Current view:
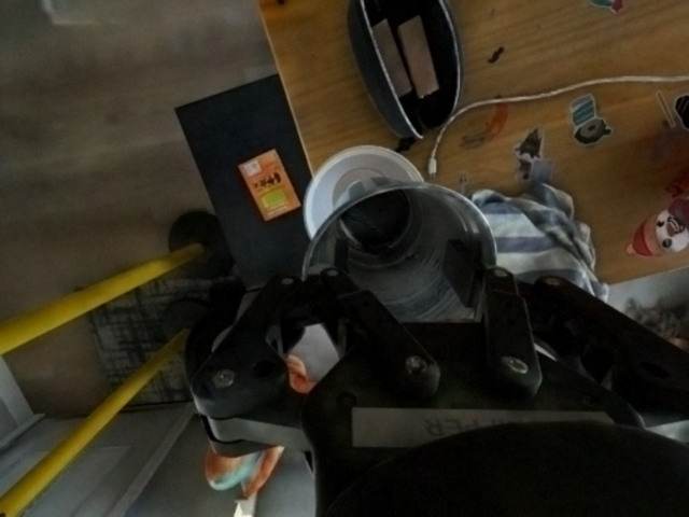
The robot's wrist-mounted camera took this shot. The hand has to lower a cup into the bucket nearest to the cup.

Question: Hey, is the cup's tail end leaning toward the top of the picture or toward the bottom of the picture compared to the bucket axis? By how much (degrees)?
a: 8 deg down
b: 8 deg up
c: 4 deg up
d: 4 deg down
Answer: a
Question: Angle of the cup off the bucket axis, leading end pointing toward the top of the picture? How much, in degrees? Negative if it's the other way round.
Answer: 8
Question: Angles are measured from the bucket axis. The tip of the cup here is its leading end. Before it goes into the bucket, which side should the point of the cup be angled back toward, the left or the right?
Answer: It should be angled back toward the right.
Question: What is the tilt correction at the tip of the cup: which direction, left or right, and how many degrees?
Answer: Right, 3°
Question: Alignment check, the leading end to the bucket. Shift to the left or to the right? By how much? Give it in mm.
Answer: 6 mm left
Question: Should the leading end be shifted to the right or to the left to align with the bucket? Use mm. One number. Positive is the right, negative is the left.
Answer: -6
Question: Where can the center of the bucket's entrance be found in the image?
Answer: x=365, y=213
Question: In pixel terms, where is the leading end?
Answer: x=372, y=213
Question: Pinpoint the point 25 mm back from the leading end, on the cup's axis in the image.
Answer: x=375, y=221
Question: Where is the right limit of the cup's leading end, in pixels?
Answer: x=408, y=213
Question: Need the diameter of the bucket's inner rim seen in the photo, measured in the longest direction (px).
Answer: 122
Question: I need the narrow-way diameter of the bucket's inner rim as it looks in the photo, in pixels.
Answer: 118
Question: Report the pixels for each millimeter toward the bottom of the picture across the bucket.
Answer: 1.1
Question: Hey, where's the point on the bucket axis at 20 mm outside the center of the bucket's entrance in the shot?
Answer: x=366, y=216
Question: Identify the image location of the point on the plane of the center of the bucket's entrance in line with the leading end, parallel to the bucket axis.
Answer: x=372, y=212
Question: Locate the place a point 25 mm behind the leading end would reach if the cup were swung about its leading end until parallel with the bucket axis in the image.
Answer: x=374, y=217
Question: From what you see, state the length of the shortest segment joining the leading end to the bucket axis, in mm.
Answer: 6
